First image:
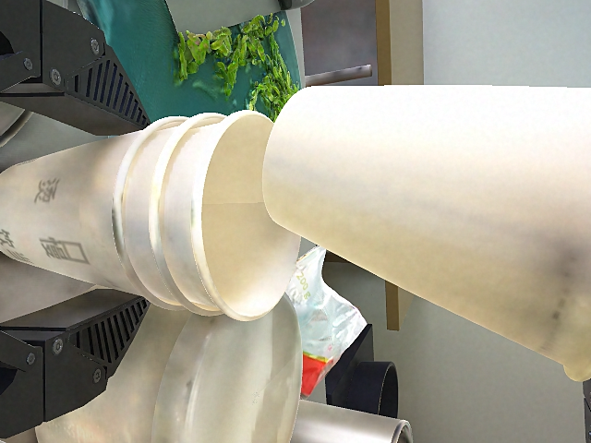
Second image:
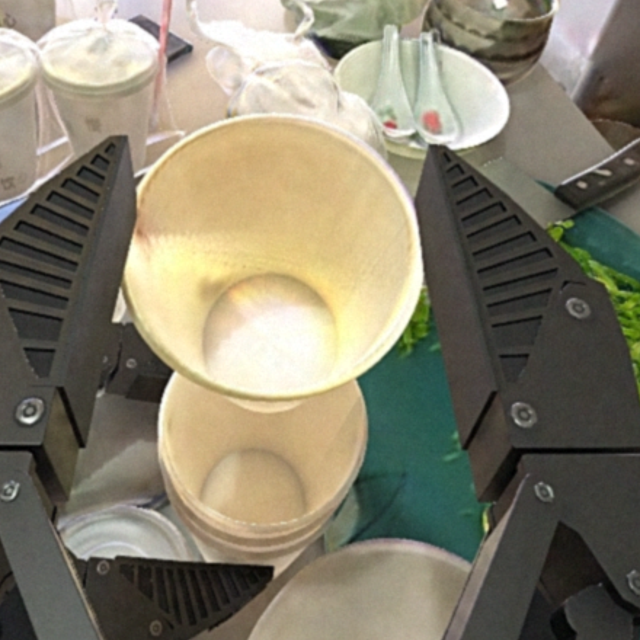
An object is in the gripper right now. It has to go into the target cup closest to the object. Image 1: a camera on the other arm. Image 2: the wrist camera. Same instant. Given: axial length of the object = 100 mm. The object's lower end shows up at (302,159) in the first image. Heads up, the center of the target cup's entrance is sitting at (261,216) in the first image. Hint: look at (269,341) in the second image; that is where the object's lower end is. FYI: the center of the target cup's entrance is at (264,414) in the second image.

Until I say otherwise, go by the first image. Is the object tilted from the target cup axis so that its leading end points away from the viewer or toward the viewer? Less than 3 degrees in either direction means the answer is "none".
away
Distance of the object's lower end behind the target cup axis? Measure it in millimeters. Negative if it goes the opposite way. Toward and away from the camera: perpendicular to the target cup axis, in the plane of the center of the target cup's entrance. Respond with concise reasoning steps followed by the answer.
The first image: leading end at (302,159), target cup at (261,216)
The second image: leading end at (269,341), target cup at (264,414)
Let g be the gap along the axis, d the offset away from the first image's camera, and s the offset downward in the first image
s ≈ -21.1 mm
In the first image it looks 15.3 mm out along the axis: 0.88 g + 0.48 d + 0.04 s = 15.3
In the second image it looks -2.2 mm across the axis (right is positive): 0.97 d + 0.23 s = -2.2
Solving: g = 16.9 mm, d = 2.7 mm
So: 2.7
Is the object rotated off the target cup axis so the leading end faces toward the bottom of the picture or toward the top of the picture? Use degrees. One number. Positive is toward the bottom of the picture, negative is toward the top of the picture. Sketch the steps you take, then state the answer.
Leading end at (302,159)
50 mm back along its center line: (437,192)
If it were straight, that would be at (444,150)
The difference has a component of 41.2 px toward the bottom of the picture
At about 3.14 px/mm, that's 41.2 / 3.14 = 13.1 mm
Its tail end leans asin(13.1 / 50) = 15° that way, so its leading end points toward the top of the picture
So: -15
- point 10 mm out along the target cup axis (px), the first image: (284,216)
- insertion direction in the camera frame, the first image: [-0.91, -0.01, 0.41]
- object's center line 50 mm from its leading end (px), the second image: (270,299)
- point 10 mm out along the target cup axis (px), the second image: (266,402)
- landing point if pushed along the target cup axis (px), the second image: (266,363)
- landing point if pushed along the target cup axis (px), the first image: (262,161)
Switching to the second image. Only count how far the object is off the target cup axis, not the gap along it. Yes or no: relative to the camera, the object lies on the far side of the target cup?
Yes
